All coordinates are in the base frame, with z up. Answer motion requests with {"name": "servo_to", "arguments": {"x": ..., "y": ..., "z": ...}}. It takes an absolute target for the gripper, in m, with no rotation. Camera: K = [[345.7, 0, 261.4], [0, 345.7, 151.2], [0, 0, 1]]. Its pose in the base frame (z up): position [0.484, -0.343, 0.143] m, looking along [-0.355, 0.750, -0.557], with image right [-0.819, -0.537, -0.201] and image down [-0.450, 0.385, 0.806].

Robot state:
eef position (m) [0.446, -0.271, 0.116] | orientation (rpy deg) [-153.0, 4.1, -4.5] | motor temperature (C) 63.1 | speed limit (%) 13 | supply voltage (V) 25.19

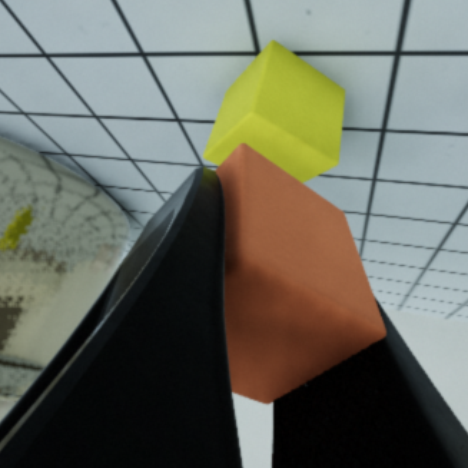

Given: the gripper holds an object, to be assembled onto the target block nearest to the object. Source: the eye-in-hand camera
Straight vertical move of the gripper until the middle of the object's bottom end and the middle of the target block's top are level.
{"name": "servo_to", "arguments": {"x": 0.446, "y": -0.271, "z": 0.090}}
